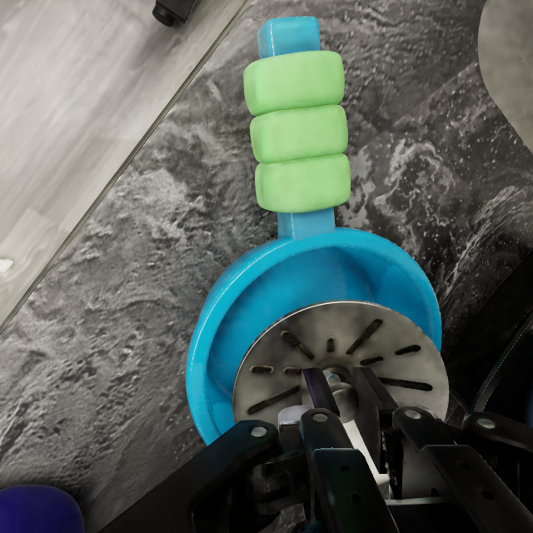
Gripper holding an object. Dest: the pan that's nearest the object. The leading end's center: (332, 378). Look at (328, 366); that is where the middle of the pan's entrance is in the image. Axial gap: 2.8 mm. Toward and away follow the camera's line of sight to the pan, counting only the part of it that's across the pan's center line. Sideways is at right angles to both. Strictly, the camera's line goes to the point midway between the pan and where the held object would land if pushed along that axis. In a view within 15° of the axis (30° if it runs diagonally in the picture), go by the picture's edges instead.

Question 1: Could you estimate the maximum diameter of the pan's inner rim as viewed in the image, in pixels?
250 px

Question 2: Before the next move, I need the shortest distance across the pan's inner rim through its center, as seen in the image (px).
202 px

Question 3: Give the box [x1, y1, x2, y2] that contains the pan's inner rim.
[206, 246, 431, 474]

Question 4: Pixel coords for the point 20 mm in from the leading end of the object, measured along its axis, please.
(341, 406)

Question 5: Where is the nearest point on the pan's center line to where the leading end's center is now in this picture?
(331, 370)

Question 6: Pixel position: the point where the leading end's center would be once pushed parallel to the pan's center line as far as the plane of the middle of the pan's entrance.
(329, 375)

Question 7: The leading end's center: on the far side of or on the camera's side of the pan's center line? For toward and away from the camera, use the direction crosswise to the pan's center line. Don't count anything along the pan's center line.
Far side
